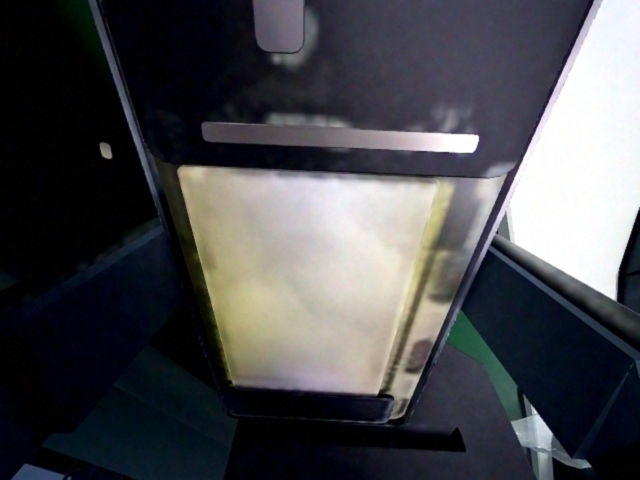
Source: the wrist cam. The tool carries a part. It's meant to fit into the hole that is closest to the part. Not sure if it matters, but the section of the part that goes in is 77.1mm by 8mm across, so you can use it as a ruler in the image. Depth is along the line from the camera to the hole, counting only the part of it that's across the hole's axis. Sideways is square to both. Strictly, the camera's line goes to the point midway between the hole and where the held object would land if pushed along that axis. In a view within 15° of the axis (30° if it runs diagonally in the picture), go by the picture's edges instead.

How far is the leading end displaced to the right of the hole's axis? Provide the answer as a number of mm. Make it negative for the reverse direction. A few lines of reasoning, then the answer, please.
Leading end at (316, 413), hole at (378, 433)
Gap along the axis ≈ 17.3 mm
Pushed straight in, it lands at (314, 428)
Its miss has a component of 63.7 px to the left
Scale that way ≈ 2.23 px/mm
Offset = 63.7 / 2.23 = 28.6 mm
=> -28.6
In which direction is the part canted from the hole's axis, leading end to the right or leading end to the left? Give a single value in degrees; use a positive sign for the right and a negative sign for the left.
2
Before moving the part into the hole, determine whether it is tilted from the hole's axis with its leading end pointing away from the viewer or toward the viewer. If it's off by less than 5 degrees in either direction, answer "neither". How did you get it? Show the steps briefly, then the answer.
If it were straight, the part would be seen about 21° from end-on
It's seen about 24° from end-on
Its rear end leans 24 - 21 = 3° away from the viewer, so its leading end points toward the viewer
=> neither
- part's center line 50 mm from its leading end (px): (320, 341)
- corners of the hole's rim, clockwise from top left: (295, 416), (458, 426), (467, 452), (293, 441)
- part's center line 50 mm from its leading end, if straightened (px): (321, 348)
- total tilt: 3 degrees
